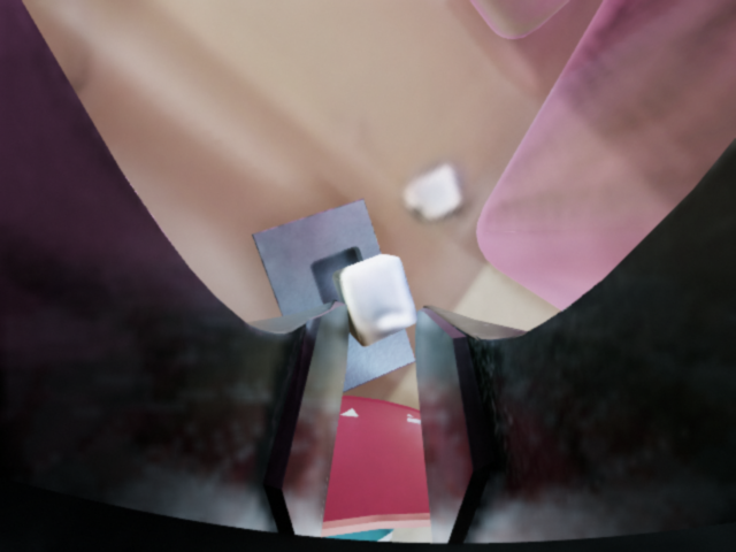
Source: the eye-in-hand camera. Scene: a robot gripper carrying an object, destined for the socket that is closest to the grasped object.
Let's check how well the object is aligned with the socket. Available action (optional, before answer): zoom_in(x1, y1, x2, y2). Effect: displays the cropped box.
zoom_in(250, 200, 430, 380)
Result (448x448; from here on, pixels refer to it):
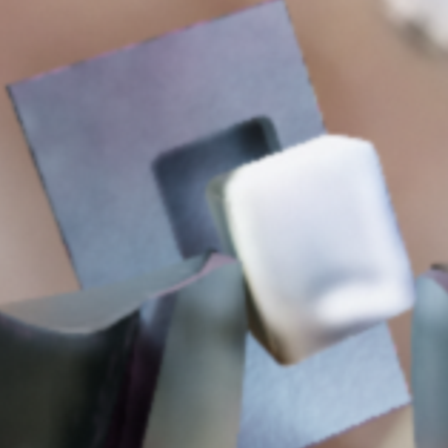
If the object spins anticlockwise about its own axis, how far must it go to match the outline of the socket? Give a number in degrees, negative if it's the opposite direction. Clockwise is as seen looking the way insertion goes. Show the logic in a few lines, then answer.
Across its leading end, its midline runs from (225, 261) to (362, 211)
Matched to the socket, that would run from (226, 262) to (362, 211)
So it's rolled about 1° clockwise
Answer: 1
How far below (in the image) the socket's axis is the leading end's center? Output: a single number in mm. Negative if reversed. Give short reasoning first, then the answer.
Leading end at (295, 236), socket at (233, 205)
Gap along the axis ≈ 24.7 mm
Pushed straight in, it lands at (254, 216)
Its miss has a component of 11.1 px toward the bottom of the picture
Scale that way ≈ 6.47 px/mm
Offset = 11.1 / 6.47 = 1.7 mm
Answer: 1.7
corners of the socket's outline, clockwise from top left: (145, 155), (270, 112), (315, 252), (195, 298)
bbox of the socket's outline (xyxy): [145, 112, 315, 298]
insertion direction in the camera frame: [-0.25, -0.08, 0.96]
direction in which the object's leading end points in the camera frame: [-0.25, -0.08, 0.97]
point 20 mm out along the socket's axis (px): (262, 220)
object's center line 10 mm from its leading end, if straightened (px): (316, 246)
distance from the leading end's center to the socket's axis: 3.8 mm
